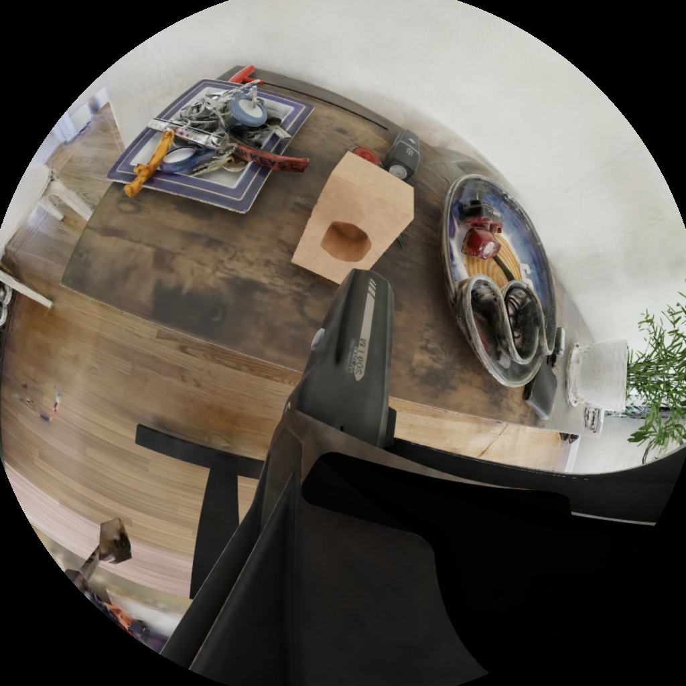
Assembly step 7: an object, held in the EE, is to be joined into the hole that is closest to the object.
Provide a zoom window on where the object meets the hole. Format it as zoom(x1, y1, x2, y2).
zoom(220, 160, 570, 510)
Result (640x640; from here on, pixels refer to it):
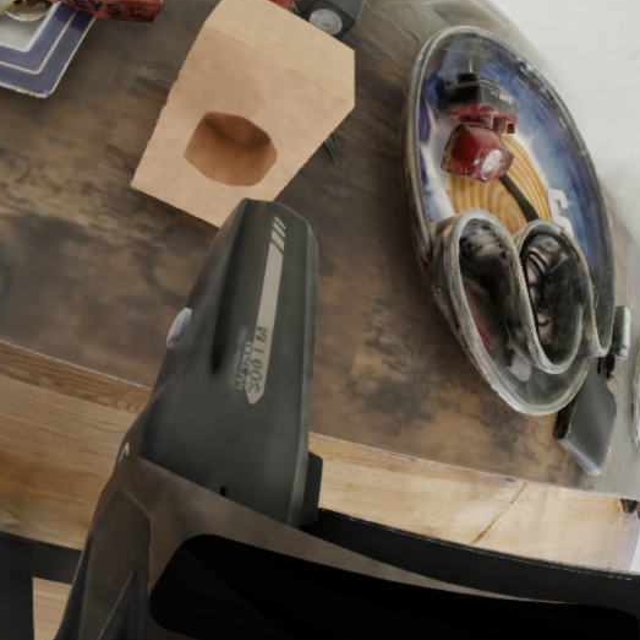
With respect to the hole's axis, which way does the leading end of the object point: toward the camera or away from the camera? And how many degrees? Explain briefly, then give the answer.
If it were straight, the object would be seen about 48° from end-on
It's seen about 42° from end-on
Its tail end leans 48 - 42 = 6° toward the camera, so its leading end points away from the camera
Answer: away, 6°
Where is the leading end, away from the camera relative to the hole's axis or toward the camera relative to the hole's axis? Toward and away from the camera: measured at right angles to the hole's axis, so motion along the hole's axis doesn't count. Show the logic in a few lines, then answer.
Leading end at (263, 235), hole at (228, 151)
Gap along the axis ≈ 38.0 mm
Pushed straight in, it lands at (281, 154)
Its miss has a component of 11.4 px toward the camera
Scale that way ≈ 2.29 px/mm
Offset = 11.4 / 2.29 = 5.0 mm
Answer: toward
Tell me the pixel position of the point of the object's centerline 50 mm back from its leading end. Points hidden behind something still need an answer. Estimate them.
(230, 393)
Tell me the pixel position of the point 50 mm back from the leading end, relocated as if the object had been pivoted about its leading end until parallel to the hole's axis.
(225, 403)
